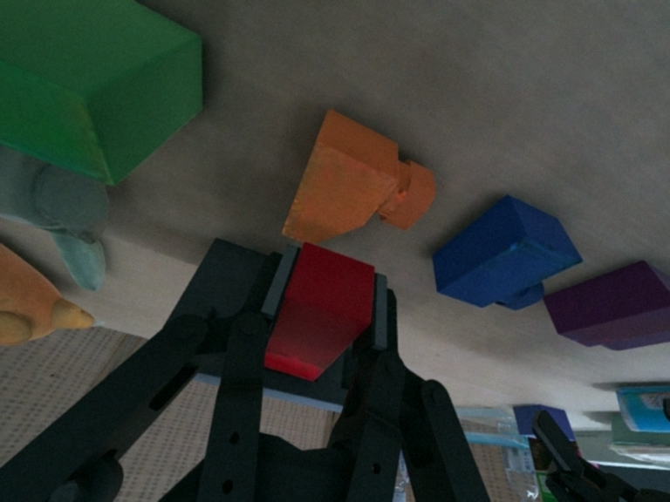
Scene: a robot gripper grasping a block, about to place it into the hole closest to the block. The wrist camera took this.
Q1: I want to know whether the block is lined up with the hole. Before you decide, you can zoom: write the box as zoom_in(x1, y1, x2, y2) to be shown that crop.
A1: zoom_in(240, 250, 400, 410)
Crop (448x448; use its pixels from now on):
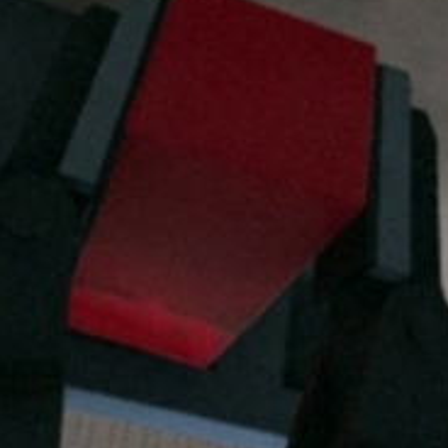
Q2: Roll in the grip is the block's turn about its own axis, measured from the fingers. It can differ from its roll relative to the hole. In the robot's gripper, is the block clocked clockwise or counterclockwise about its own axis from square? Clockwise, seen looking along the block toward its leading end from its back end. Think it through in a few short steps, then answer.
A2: Across its leading end, its midline runs from (80, 261) to (220, 304)
Square in the fingers, that would run from (79, 264) to (220, 302)
So it's rolled about 2° clockwise
So: Clockwise
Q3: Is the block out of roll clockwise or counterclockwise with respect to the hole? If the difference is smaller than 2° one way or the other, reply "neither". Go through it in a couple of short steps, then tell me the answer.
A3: Across its leading end, its midline runs from (80, 261) to (220, 304)
Matched to the hole, that would run from (78, 266) to (221, 300)
So it's rolled about 3° clockwise
So: Clockwise
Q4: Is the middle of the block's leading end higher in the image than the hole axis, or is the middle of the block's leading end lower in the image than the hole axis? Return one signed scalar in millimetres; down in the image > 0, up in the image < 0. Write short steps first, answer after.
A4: Leading end at (151, 283), hole at (157, 282)
Gap along the axis ≈ 2.5 mm
Pushed straight in, it lands at (148, 285)
Its miss has a component of 4.2 px down in the image
Scale that way ≈ 4.13 px/mm
Offset = 4.2 / 4.13 = 1.0 mm
So: 1.0
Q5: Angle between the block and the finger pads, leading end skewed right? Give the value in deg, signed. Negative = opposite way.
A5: 0
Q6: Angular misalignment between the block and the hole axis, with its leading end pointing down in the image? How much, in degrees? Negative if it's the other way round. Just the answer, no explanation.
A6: 5
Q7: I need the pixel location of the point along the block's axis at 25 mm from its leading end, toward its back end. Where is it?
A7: (172, 245)
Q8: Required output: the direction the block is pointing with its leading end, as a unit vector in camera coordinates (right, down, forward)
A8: [-0.31, 0.63, 0.71]
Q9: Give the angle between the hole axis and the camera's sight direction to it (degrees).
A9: 20
